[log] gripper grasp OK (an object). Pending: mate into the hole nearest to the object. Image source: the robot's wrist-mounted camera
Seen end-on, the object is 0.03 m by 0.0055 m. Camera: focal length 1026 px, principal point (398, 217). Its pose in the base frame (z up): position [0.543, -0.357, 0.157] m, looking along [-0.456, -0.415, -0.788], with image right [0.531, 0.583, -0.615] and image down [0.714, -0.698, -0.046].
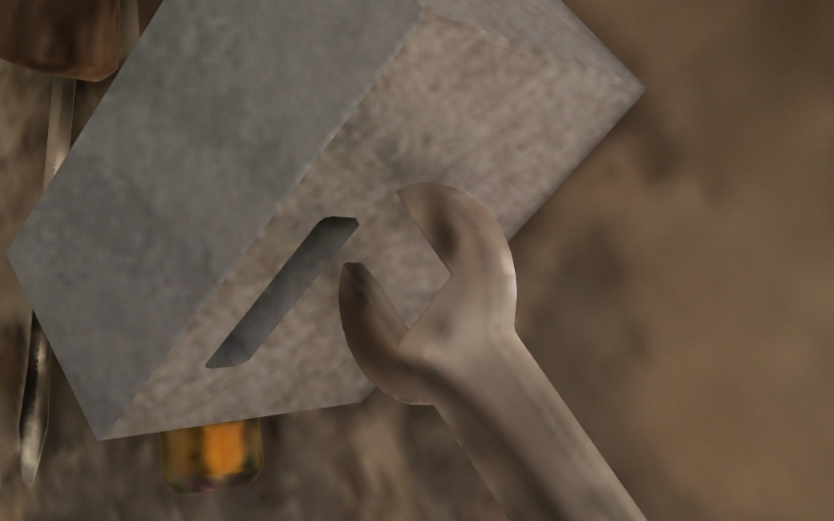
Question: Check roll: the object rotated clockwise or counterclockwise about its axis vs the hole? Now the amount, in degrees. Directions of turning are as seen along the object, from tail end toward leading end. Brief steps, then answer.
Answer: Across its leading end, its midline runs from (345, 274) to (415, 176)
Matched to the hole, that would run from (341, 274) to (418, 177)
So it's rolled about 4° counterclockwise
So: Counterclockwise, 4°

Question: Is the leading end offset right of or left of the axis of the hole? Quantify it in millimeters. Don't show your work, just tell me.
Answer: Right, 17.4 mm

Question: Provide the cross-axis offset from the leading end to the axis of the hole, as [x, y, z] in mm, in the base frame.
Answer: [0.0, -17.9, 4.3]

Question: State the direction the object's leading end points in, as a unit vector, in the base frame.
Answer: [-1.00, -0.03, -0.07]

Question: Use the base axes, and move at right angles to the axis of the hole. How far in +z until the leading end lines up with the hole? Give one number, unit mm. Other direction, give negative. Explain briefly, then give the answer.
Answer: Move right ≈ -17.4 mm, along [0.00, 0.84, -0.54]
Move away from the camera ≈ 6.1 mm, along [0.00, -0.54, -0.84]
z: -17.4 × -0.54 + 6.1 × -0.84 = 4.3 mm
So: 4.3

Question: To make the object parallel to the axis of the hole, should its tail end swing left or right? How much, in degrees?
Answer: Right, 1°

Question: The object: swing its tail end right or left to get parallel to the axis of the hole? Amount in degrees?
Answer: Right, 1°

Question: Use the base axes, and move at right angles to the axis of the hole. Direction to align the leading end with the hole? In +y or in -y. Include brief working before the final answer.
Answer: Move right ≈ -17.4 mm, along [0.00, 0.84, -0.54]
Move away from the camera ≈ 6.1 mm, along [0.00, -0.54, -0.84]
y: -17.4 × 0.84 + 6.1 × -0.54 = -17.9 mm
So: -y

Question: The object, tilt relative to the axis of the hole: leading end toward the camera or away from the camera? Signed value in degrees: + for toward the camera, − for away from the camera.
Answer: -4

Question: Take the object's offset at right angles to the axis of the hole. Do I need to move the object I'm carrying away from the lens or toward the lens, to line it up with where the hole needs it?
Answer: I need to move it away from the lens.

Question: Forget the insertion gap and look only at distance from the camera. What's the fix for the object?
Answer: Move it away from the camera.

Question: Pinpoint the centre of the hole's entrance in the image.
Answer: (281, 295)

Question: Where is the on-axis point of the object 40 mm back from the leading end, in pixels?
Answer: (538, 454)

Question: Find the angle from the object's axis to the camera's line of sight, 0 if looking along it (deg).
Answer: 58°

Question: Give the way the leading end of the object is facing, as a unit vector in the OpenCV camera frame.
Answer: [-0.50, -0.69, 0.52]

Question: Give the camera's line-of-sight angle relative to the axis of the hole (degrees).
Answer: 63°

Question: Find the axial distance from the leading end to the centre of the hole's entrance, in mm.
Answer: 2.9 mm

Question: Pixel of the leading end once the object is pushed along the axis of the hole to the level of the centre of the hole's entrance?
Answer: (368, 212)
